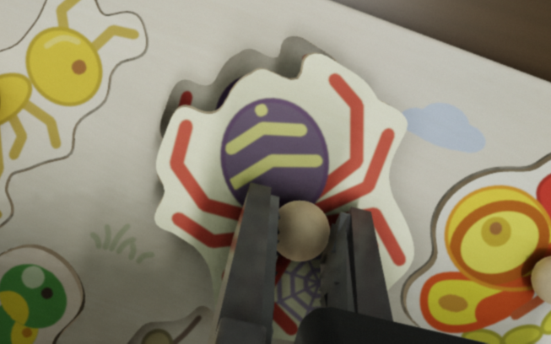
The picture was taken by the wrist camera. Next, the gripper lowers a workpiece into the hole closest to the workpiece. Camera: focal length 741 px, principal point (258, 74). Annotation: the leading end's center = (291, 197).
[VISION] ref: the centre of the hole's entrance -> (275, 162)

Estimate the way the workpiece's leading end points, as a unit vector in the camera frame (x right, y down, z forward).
[-0.06, -0.11, 0.99]

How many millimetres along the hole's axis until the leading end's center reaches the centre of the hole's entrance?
Can't tell exactly from nearly end-on: about 21 to 41 mm. A side view would settle it.

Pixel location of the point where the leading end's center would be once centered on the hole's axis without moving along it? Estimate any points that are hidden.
(284, 185)

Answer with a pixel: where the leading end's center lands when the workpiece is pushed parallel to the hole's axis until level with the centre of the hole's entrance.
(280, 172)

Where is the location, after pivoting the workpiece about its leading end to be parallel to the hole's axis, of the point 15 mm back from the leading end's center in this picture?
(298, 213)

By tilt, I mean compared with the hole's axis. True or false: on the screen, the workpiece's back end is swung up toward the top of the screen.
False

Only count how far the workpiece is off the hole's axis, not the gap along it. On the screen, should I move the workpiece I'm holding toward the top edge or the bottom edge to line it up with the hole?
top

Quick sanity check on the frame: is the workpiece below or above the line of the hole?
Below

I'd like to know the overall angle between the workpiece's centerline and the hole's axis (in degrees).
3 degrees
